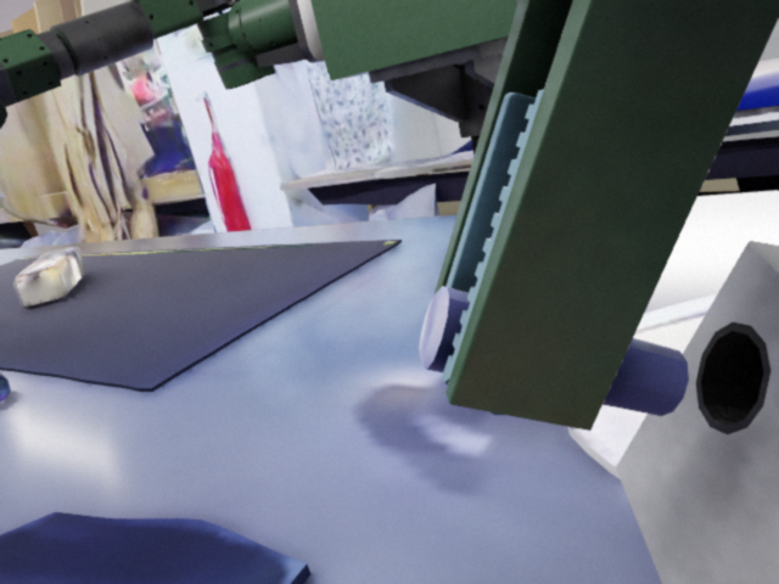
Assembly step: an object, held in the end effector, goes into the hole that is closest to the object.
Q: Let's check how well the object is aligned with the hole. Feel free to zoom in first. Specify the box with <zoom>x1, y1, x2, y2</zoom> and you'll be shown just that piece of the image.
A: <zoom>529, 270, 779, 520</zoom>
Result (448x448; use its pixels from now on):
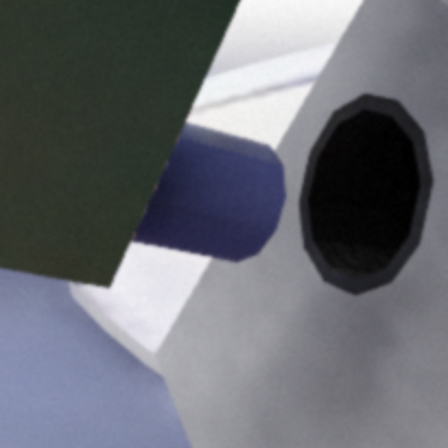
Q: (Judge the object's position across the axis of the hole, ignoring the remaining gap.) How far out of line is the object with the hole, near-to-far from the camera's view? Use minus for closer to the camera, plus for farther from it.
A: -3.9 mm
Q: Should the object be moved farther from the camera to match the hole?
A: Yes
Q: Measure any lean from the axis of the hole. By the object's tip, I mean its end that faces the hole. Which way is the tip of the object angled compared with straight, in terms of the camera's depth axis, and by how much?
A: Away from the camera, 3°
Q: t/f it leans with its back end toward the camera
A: true
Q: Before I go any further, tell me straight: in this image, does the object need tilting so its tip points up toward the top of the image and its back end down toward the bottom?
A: Yes
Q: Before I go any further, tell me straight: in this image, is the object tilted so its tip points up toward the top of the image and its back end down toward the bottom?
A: No
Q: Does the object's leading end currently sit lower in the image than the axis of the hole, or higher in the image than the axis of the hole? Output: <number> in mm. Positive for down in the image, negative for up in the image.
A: 2.5
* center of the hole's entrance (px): (359, 193)
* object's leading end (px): (253, 202)
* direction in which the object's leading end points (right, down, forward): [0.96, 0.22, 0.16]
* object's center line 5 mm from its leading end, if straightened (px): (207, 196)
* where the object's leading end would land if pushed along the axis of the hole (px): (382, 220)
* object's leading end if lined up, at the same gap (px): (234, 176)
